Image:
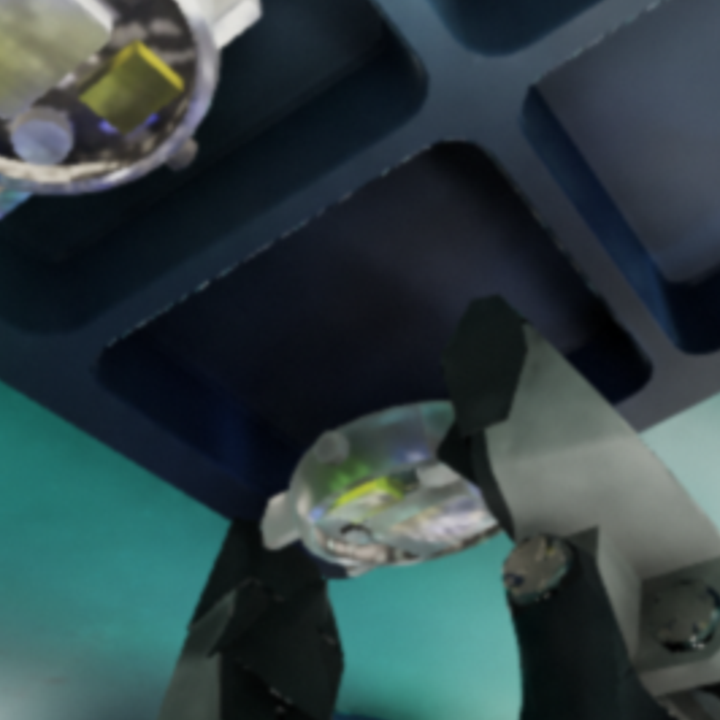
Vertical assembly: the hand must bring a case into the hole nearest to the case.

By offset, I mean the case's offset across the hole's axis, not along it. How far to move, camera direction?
15.2 mm toward the camera.
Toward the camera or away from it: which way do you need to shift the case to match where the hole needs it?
Toward
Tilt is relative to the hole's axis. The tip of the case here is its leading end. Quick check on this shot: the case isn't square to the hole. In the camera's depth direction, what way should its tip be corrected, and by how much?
Away from the camera, 9°
